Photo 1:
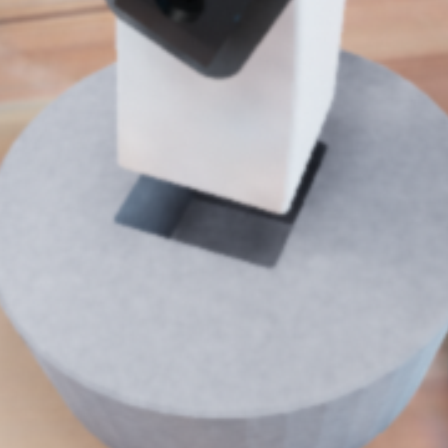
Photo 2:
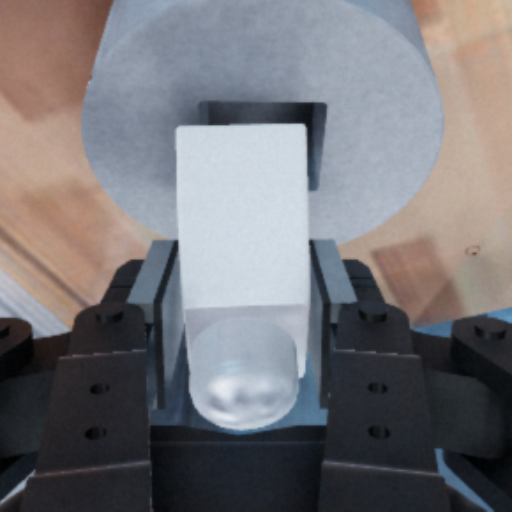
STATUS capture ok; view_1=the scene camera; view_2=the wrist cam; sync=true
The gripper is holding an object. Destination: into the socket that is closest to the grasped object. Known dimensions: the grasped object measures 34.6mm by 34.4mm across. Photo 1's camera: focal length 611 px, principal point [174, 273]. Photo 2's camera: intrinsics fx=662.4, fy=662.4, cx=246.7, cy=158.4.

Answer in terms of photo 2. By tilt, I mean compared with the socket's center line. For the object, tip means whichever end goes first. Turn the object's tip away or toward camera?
toward

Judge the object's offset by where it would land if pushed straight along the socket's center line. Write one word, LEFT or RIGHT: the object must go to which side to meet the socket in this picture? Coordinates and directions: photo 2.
RIGHT

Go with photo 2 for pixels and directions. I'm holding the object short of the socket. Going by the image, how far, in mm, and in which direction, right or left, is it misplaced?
5 mm, left

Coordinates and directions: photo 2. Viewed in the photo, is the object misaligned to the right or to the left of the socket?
Left

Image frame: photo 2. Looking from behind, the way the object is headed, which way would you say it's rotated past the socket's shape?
Counterclockwise.

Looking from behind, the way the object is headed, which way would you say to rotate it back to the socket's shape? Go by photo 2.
Clockwise.

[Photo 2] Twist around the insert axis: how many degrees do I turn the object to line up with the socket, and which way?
2.0°, clockwise
